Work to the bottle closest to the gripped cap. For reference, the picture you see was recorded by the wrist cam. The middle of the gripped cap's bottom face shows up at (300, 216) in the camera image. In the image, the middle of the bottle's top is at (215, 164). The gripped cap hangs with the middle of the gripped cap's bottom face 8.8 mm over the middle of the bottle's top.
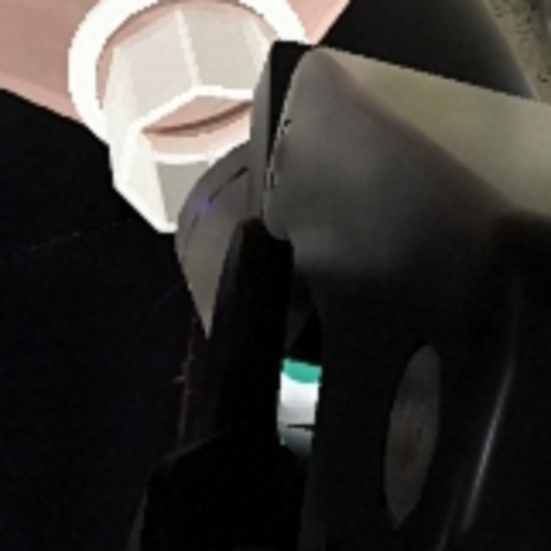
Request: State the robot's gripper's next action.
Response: Tilt the gripped cap's rear end 5 degrees left and 3 degrees to the near side, pivoting on its leading end. Shift the gripped cap 8.4 mm left and 4.3 mm to the near side. Then slide it straight on.
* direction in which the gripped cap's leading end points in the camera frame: [-0.34, -0.66, 0.67]
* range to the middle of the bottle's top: 14.8 cm
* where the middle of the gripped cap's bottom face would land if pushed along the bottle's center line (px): (286, 172)
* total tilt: 6 degrees
